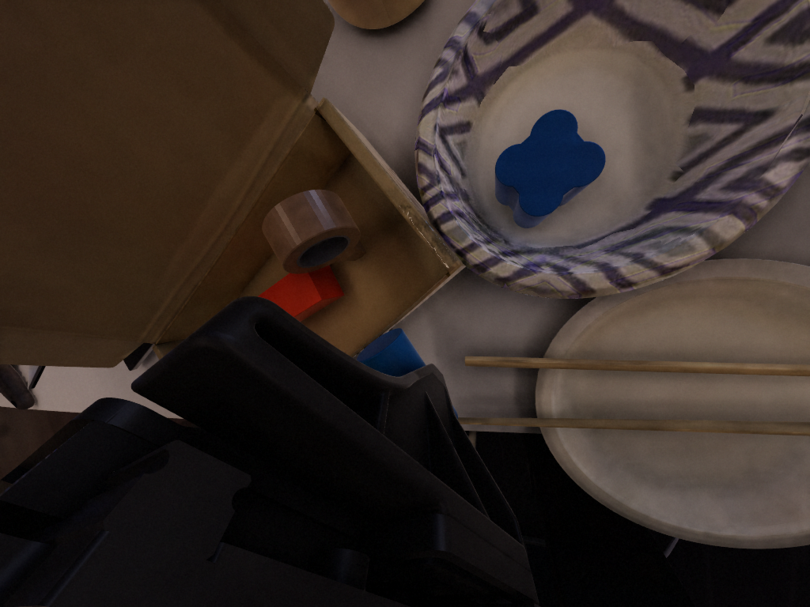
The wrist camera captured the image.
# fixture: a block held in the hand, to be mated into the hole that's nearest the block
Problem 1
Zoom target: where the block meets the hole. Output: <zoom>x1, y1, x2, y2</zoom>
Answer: <zoom>230, 190, 500, 460</zoom>
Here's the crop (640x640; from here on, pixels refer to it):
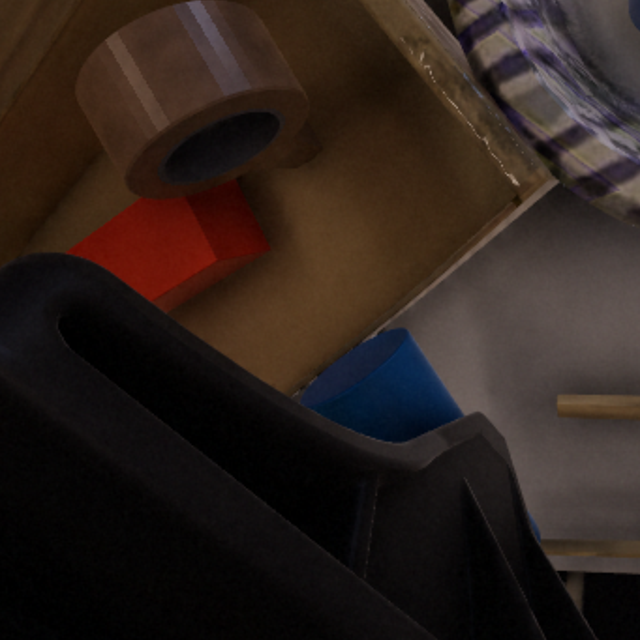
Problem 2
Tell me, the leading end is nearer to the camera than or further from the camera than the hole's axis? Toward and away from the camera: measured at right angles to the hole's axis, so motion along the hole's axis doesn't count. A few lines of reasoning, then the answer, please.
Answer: Leading end at [353, 364], hole at [224, 148]
Gap along the axis ≈ 61.5 mm
Pushed straight in, it lands at [219, 135]
Its miss has a component of 14.3 px nearer to the camera
Scale that way ≈ 1.67 px/mm
Offset = 14.3 / 1.67 = 8.6 mm
Answer: nearer
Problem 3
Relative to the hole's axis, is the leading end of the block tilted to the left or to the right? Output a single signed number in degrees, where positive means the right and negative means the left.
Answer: -4
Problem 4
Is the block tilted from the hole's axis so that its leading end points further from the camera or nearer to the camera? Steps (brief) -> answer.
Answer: If it were straight, the block would be seen about 93° from end-on
It's seen about 104° from end-on
Its back end leans 104 - 93 = 11° further from the camera, so its leading end points nearer to the camera
Answer: nearer
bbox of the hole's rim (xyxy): [164, 111, 279, 181]
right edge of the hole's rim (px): [279, 120]
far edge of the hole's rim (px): [235, 167]
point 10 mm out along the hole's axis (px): [244, 183]
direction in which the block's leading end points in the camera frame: [-0.54, -0.83, -0.16]
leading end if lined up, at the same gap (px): [350, 364]
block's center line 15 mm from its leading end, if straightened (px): [387, 422]
